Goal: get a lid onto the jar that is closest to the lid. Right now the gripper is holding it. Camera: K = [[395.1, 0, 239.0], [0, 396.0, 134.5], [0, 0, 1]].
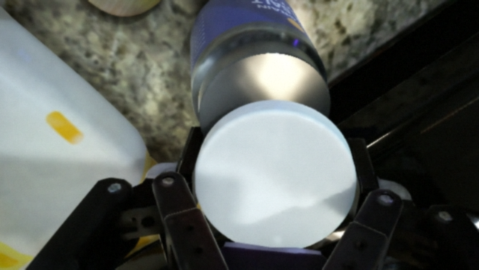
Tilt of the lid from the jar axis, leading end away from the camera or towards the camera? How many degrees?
15 degrees away
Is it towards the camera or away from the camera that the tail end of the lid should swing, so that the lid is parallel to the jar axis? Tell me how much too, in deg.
15 degrees away
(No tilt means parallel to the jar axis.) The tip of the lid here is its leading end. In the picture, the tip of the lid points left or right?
right
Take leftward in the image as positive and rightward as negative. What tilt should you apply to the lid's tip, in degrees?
7°
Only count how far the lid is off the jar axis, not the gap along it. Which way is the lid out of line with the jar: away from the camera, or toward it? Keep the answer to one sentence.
It is out of line away from the camera.
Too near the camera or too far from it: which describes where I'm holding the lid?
Too far from it.
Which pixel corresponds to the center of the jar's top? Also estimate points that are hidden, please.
[266, 115]
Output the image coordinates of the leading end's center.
[274, 173]
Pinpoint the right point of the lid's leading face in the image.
[352, 156]
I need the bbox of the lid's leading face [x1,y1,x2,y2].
[198, 99, 352, 236]
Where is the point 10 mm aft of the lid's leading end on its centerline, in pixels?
[274, 186]
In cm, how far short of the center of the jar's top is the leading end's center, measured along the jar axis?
1.81 cm
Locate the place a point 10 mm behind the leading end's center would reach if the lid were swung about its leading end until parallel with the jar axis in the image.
[278, 190]
